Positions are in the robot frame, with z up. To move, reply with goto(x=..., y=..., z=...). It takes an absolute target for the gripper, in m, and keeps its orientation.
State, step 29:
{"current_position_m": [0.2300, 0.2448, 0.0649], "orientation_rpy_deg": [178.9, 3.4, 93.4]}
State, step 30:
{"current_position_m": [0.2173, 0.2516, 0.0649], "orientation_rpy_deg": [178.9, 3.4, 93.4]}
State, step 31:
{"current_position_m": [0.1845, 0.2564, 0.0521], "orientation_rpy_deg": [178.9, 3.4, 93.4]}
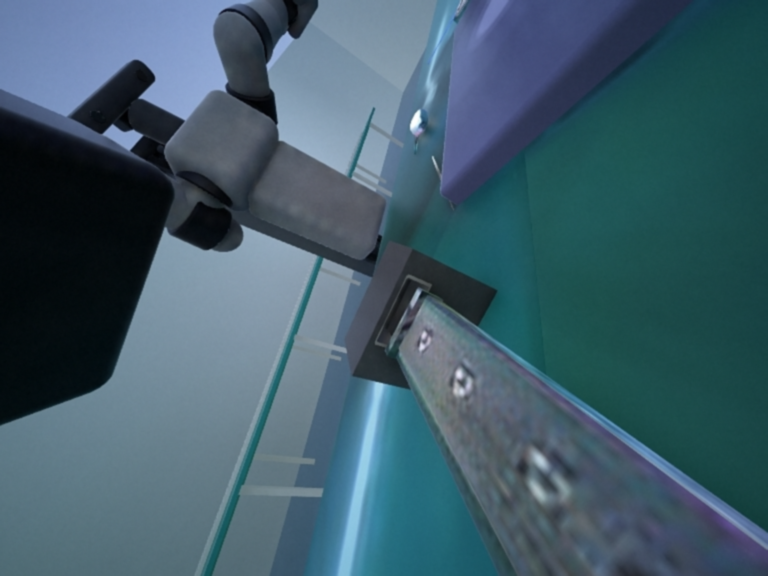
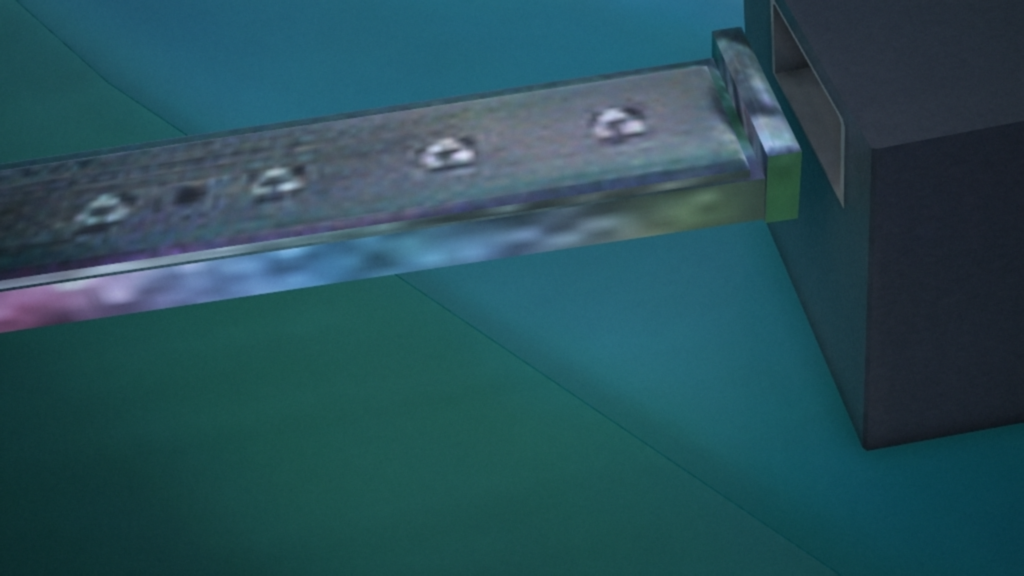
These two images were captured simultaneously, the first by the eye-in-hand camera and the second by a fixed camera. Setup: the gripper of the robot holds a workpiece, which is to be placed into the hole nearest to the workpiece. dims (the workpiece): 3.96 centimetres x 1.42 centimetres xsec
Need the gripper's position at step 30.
[0.2173, 0.2516, 0.0649]

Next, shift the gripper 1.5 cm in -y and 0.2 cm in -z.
goto(x=0.1845, y=0.2414, z=0.0501)

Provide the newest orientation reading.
[178.9, 3.4, 93.4]
